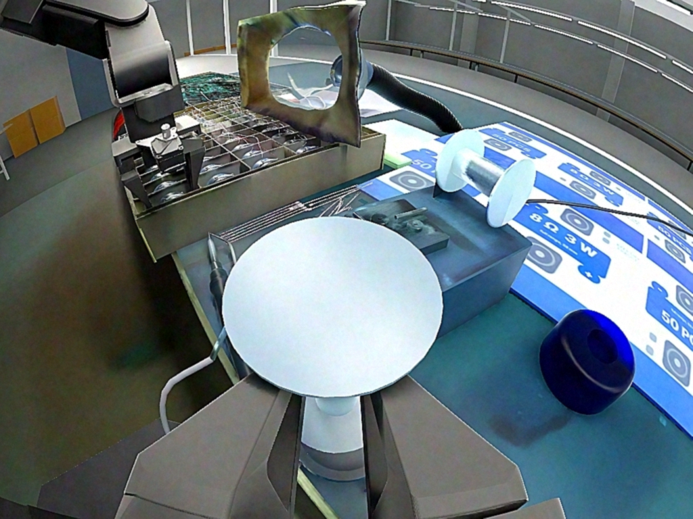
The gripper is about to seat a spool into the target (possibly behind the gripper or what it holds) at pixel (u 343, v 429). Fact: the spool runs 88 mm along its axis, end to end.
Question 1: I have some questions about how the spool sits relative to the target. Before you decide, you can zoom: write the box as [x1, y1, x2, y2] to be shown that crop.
[140, 149, 510, 519]
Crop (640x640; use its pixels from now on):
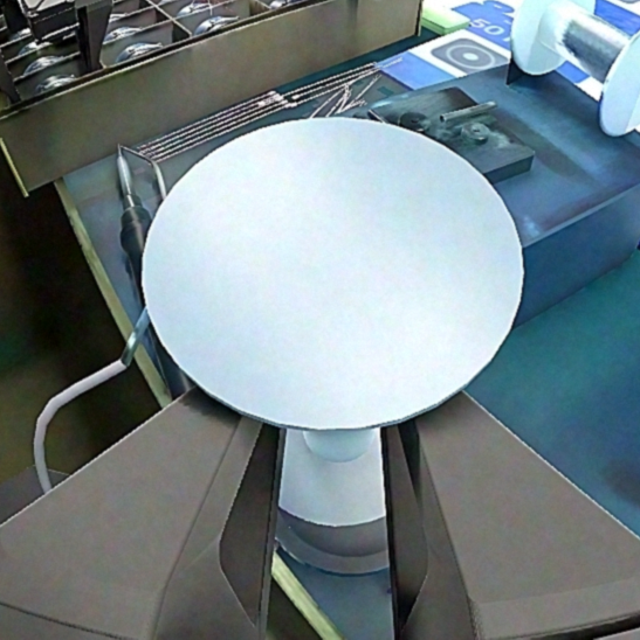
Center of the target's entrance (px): (351, 485)
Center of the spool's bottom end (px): (339, 430)
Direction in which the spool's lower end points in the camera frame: [-0.02, 0.68, 0.73]
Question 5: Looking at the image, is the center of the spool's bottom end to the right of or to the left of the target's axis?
Left
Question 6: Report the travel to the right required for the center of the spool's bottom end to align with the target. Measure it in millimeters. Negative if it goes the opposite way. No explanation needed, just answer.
5
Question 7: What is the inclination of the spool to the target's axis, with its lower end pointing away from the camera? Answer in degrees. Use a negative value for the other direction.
4.6
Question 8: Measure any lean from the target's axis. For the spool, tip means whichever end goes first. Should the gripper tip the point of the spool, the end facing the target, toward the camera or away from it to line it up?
Toward the camera
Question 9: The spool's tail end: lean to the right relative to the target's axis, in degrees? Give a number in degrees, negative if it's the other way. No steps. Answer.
-0.3
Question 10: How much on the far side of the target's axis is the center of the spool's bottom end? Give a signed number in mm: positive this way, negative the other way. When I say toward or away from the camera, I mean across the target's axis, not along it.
-7
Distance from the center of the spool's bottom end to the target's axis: 8 mm
